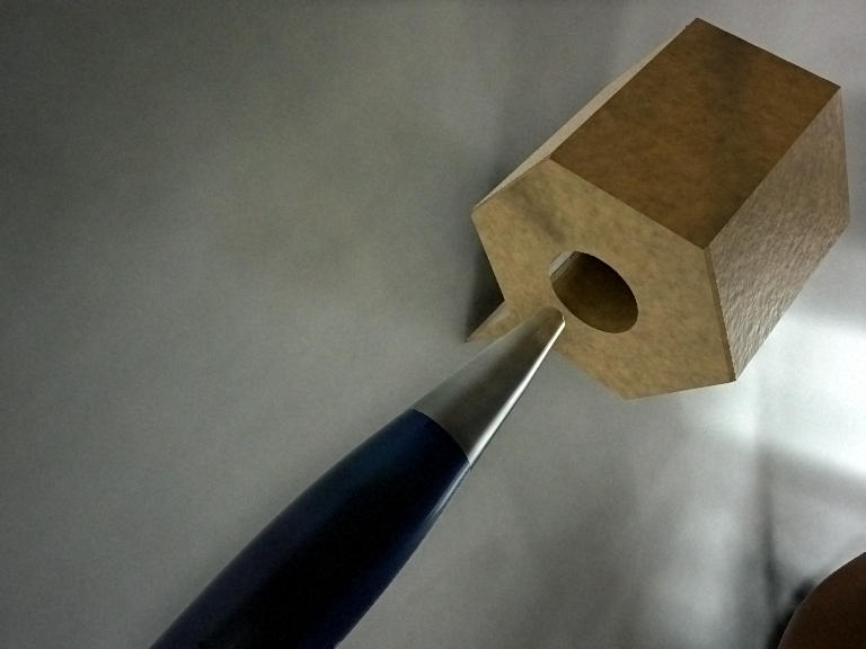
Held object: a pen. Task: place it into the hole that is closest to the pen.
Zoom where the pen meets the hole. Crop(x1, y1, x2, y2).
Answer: crop(270, 90, 740, 560)
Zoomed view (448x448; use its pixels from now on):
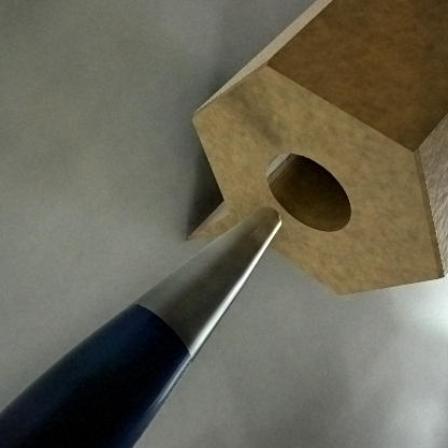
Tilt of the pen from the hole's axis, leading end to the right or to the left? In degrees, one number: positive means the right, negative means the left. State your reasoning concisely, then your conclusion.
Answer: Leading end at (273, 214)
20 mm back along its center line: (149, 341)
If it were straight, that would be at (154, 344)
The difference has a component of 5.3 px to the left
At about 10.35 px/mm, that's 5.3 / 10.35 = 0.5 mm
Its rear end leans asin(0.5 / 20) = 1° that way, so its leading end points to the right
Answer: 1
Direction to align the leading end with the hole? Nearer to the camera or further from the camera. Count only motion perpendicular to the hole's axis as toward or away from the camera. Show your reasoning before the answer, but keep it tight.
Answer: Leading end at (273, 214), hole at (307, 193)
Gap along the axis ≈ 5.8 mm
Pushed straight in, it lands at (303, 182)
Its miss has a component of 6.0 px nearer to the camera
Scale that way ≈ 5.21 px/mm
Offset = 6.0 / 5.21 = 1.2 mm
Answer: Further
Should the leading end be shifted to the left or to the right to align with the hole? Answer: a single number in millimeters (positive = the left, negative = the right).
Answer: -1.2
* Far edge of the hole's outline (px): (288, 213)
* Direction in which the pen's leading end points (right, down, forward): [0.67, -0.62, 0.41]
